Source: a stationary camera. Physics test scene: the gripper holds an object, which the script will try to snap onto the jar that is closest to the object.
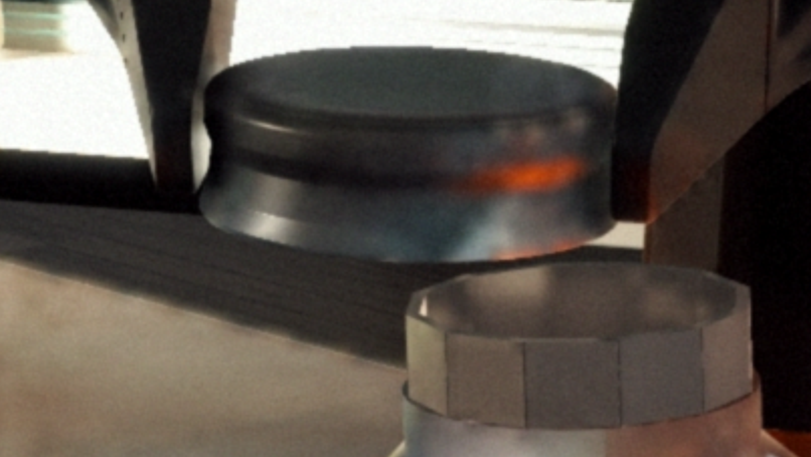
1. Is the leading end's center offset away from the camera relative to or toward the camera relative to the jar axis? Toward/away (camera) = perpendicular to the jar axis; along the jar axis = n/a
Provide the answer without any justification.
toward

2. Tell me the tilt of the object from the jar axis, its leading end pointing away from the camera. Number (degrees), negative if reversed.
1

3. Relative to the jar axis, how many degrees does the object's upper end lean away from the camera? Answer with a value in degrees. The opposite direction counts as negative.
-1

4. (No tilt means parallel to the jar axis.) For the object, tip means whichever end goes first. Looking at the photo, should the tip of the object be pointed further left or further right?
It should be pointed further right.

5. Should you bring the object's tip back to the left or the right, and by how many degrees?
The right, 4°

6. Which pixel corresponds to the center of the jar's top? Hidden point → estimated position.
(578, 300)

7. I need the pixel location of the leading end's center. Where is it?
(409, 211)

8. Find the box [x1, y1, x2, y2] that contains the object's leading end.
[199, 164, 619, 264]

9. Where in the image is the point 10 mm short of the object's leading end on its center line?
(412, 114)

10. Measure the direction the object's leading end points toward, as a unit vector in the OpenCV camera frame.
[-0.01, 0.97, 0.26]

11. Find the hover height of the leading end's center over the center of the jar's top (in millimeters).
12.3 mm

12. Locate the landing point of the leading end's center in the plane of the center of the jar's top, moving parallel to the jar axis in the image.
(414, 331)
